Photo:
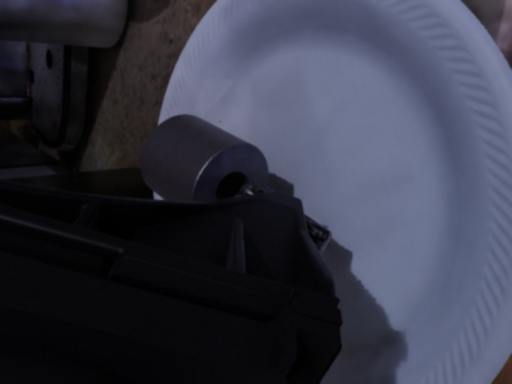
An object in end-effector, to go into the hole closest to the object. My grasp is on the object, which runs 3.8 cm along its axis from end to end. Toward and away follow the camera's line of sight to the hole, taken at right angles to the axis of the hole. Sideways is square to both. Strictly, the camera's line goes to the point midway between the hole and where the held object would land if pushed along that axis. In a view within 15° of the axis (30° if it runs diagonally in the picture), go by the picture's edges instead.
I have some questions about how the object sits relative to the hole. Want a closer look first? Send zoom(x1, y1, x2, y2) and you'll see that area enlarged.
zoom(110, 110, 310, 310)
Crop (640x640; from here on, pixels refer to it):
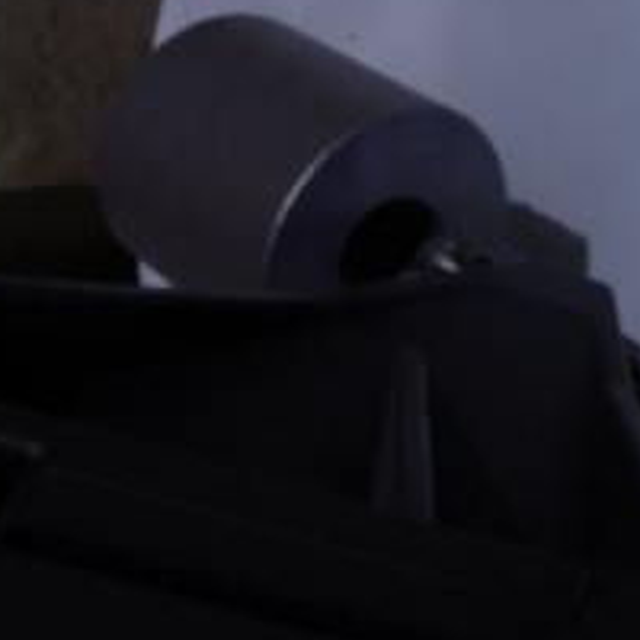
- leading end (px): [421, 276]
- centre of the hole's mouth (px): [392, 256]
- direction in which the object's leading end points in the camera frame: [-0.80, -0.51, 0.30]
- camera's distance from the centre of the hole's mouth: 18.4 cm
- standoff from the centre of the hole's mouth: 6 mm
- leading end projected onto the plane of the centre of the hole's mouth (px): [391, 257]
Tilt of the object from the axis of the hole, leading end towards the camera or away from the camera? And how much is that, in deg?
towards, 23 degrees
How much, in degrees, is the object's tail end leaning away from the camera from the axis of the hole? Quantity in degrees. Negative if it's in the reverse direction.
23
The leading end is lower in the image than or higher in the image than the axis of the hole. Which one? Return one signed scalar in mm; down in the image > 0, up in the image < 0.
0
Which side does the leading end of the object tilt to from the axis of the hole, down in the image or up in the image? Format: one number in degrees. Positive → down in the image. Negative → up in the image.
-1
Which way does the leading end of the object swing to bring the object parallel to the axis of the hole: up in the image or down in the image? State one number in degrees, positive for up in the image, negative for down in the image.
-1
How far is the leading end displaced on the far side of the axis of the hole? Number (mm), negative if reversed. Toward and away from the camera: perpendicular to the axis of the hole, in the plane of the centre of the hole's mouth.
0
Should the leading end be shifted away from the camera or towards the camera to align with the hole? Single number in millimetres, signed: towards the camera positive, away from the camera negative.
0
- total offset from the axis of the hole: 0 mm
